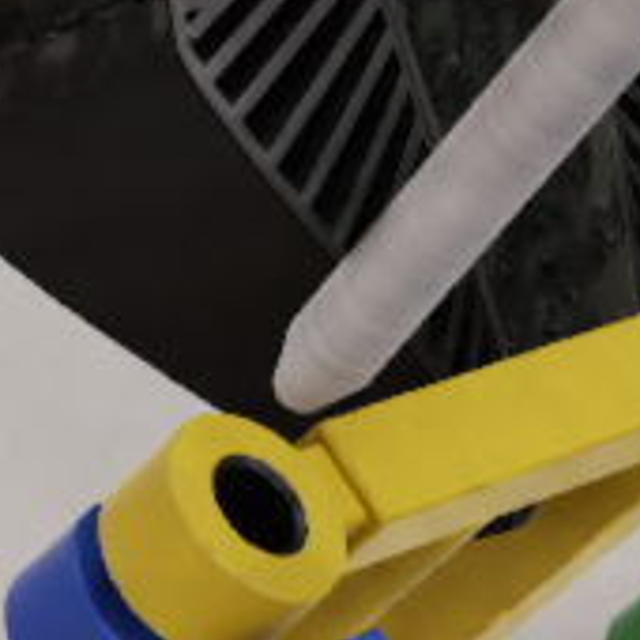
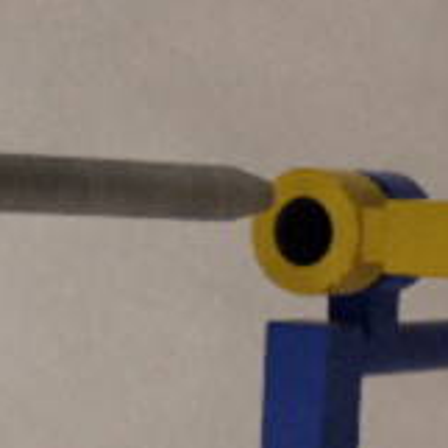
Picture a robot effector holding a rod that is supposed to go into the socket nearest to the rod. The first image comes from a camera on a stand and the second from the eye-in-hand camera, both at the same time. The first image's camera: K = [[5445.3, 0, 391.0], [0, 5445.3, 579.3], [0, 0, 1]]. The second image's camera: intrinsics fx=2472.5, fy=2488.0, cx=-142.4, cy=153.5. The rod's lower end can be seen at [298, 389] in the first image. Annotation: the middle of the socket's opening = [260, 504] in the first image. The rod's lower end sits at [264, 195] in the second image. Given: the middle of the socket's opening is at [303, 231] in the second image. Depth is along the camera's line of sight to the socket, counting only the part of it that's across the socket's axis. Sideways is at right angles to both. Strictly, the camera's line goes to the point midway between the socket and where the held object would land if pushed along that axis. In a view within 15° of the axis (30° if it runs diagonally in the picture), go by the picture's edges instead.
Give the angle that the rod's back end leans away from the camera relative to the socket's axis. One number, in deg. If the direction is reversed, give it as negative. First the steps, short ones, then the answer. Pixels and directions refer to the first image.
Leading end at [298, 389]
30 mm back along its center line: [511, 139]
If it were straight, that would be at [607, 113]
The difference has a component of 72.2 px closer to the camera
At about 9.09 px/mm, that's 72.2 / 9.09 = 7.9 mm
Its back end leans asin(7.9 / 30) = 15° that way, so its leading end points farther from the camera
Final answer: -15
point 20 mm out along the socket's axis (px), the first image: [459, 330]
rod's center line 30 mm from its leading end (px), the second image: [36, 184]
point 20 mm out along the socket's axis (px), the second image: [197, 232]
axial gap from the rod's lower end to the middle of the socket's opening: 7.6 mm
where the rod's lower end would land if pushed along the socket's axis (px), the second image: [302, 196]
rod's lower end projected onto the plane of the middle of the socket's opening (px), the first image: [225, 454]
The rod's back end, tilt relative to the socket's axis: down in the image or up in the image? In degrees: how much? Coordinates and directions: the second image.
up, 2°
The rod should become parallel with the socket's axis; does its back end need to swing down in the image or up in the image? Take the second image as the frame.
down
